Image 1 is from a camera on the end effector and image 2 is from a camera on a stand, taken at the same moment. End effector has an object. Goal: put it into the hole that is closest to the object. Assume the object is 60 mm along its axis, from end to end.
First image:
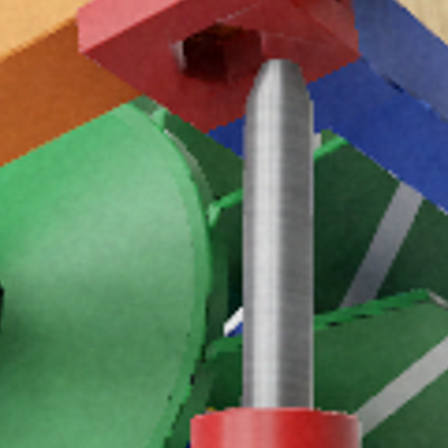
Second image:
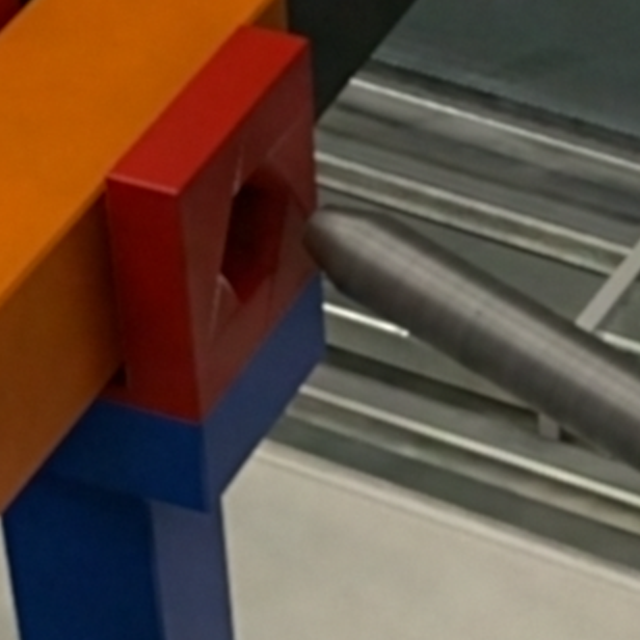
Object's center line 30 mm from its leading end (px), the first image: (277, 397)
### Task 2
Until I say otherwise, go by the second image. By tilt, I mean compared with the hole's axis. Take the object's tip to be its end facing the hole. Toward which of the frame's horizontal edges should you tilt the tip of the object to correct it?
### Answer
Toward the bottom edge
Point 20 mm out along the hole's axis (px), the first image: (247, 253)
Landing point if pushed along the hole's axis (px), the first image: (277, 45)
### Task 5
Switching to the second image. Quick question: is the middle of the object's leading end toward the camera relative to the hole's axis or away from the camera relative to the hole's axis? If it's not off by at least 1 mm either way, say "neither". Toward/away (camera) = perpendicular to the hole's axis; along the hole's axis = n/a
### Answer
Away
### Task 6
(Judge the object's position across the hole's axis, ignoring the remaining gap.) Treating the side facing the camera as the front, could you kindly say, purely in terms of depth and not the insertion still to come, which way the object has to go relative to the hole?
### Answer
Toward the front
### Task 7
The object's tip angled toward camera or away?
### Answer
away
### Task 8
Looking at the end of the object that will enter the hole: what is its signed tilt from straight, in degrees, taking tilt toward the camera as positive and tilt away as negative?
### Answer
-6°
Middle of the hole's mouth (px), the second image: (255, 230)
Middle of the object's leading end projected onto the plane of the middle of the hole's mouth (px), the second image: (288, 217)
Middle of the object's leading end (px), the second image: (315, 224)
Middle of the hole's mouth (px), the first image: (222, 56)
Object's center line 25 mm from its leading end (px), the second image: (630, 411)
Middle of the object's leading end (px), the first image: (279, 63)
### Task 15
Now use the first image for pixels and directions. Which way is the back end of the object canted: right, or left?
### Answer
It's canted left.
